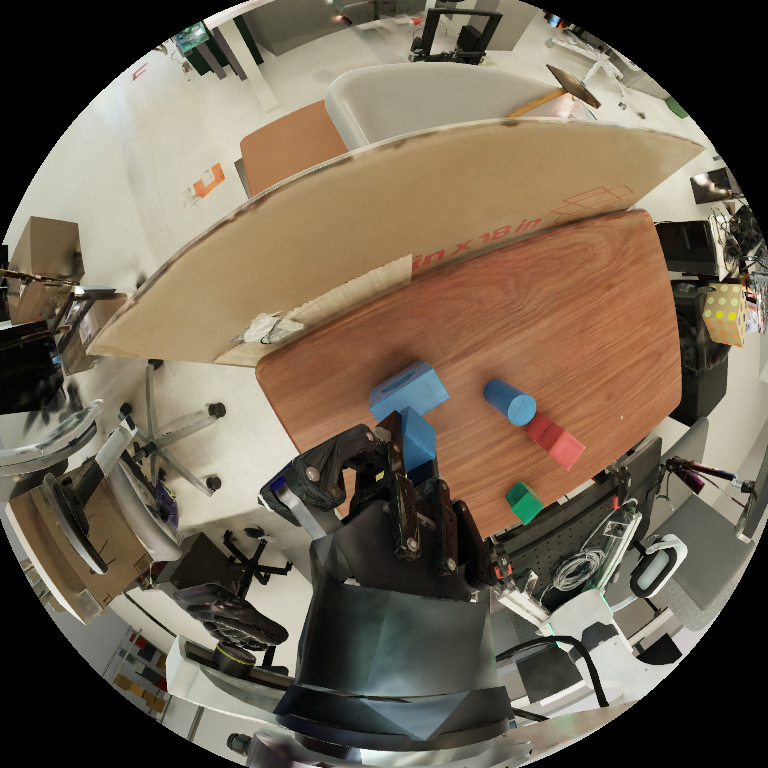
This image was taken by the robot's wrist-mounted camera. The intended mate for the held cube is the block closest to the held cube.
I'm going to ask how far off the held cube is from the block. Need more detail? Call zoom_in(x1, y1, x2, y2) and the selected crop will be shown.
zoom_in(310, 310, 500, 500)
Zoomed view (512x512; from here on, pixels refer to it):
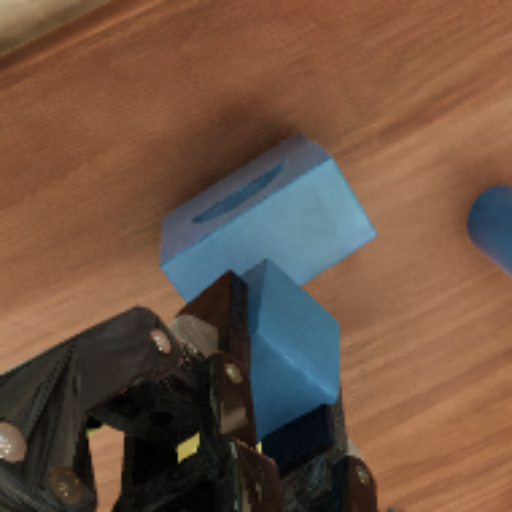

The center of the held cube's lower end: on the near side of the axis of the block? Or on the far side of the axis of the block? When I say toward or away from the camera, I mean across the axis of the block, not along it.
Far side

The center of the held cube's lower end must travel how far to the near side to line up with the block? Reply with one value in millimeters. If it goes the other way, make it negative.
8.3

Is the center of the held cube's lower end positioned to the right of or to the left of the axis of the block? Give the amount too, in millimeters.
Left, 7.5 mm

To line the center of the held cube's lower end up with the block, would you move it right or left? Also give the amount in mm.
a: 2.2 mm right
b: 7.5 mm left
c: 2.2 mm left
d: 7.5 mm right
d

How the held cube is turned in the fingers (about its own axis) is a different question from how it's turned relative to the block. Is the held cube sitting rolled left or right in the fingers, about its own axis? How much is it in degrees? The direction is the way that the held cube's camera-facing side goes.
0°

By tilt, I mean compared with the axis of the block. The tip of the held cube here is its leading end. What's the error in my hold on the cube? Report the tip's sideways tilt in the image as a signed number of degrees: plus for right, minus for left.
16°

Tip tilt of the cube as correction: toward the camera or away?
As correction, the tip should be tilted 14° away from the camera.

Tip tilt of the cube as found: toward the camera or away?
As found, the tip is tilted 14° toward the camera.

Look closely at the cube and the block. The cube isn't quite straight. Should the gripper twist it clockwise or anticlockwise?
clockwise

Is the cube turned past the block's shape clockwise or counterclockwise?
counterclockwise

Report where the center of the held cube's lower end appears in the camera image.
(264, 317)

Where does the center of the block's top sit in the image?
(270, 251)

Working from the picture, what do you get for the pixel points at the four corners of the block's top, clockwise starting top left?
(157, 266), (332, 155), (380, 236), (211, 341)

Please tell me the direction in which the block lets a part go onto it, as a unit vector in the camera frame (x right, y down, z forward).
[-0.03, -0.24, 0.97]

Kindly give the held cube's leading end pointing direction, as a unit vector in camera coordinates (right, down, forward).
[0.16, -0.52, 0.84]

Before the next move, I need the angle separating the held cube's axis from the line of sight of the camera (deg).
41°

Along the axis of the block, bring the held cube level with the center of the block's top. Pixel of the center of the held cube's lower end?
(254, 284)
